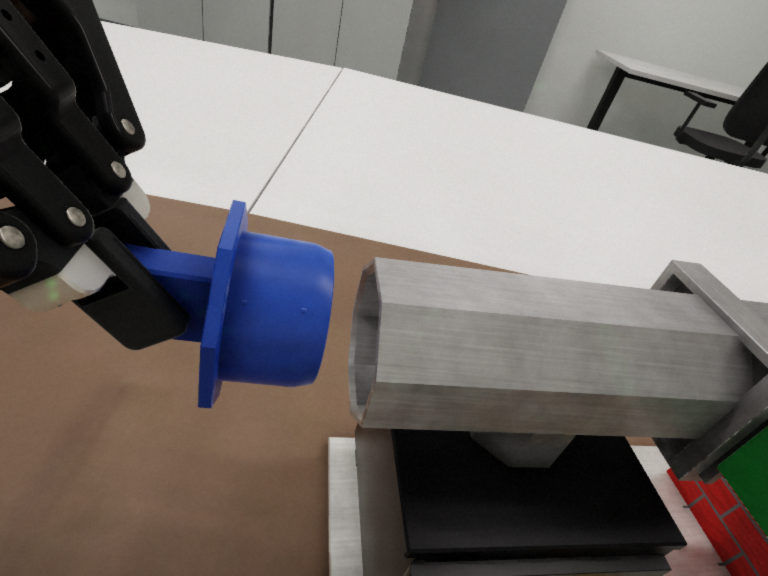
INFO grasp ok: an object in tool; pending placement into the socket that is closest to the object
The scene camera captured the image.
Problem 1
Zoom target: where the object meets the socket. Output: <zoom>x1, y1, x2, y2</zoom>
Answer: <zoom>110, 180, 440, 510</zoom>
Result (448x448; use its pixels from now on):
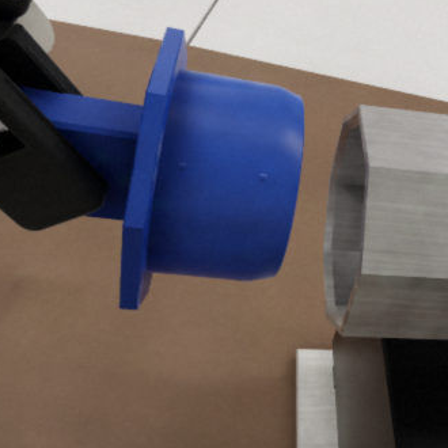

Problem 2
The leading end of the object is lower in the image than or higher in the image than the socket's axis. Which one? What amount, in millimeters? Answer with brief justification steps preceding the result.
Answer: Leading end at (285, 185), socket at (341, 217)
Gap along the axis ≈ 16.5 mm
Pushed straight in, it lands at (350, 190)
Its miss has a component of 26.8 px up in the image
Scale that way ≈ 3.8 px/mm
Offset = 26.8 / 3.8 = 7.1 mm
So: 7.1 mm higher

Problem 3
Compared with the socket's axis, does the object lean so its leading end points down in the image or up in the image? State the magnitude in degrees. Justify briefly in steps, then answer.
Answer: Leading end at (285, 185)
30 mm back along its center line: (161, 168)
If it were straight, that would be at (161, 174)
The difference has a component of 6.0 px up in the image
At about 4.17 px/mm, that's 6.0 / 4.17 = 1.4 mm
Its back end leans asin(1.4 / 30) = 3° that way, so its leading end points down in the image
So: 3 deg down

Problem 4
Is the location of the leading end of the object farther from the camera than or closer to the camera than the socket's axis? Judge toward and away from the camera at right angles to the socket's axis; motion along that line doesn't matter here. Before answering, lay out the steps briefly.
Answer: Leading end at (285, 185), socket at (341, 217)
Gap along the axis ≈ 16.5 mm
Pushed straight in, it lands at (350, 190)
Its miss has a component of 6.0 px closer to the camera
Scale that way ≈ 0.68 px/mm
Offset = 6.0 / 0.68 = 8.8 mm
So: closer

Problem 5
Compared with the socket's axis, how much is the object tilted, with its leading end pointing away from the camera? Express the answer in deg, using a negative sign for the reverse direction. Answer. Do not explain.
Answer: 3

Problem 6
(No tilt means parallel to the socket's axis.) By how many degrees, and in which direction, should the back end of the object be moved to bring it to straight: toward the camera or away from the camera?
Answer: 3°, away from the camera
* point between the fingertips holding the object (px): (78, 188)
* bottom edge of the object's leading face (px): (272, 278)
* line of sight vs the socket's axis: 80 deg
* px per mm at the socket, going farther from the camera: 0.6
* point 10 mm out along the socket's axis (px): (305, 214)
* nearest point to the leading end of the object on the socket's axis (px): (280, 212)
